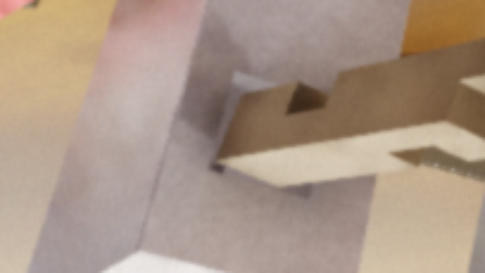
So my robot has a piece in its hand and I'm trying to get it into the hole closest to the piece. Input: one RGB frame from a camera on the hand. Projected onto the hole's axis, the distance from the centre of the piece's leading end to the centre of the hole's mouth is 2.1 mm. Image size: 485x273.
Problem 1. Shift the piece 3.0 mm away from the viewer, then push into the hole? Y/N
No. Swing the piece's rear end 10.0 degrees toward the top of the picture and 4.2 degrees away from the viewer, pivoting on its leading end. Twist it 4.2 degrees anticlockwise, as seen from its rear end. Then make that move, and slide it straight in.
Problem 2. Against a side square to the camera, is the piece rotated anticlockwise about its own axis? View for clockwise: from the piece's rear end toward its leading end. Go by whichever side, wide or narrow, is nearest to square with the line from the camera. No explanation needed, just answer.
no
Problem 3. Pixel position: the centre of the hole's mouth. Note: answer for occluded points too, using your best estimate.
(271, 134)
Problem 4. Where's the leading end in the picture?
(259, 140)
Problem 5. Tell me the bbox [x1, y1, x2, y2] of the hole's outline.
[208, 70, 330, 199]
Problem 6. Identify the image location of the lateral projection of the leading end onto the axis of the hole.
(279, 130)
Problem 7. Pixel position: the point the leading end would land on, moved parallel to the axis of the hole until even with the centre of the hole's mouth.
(252, 145)
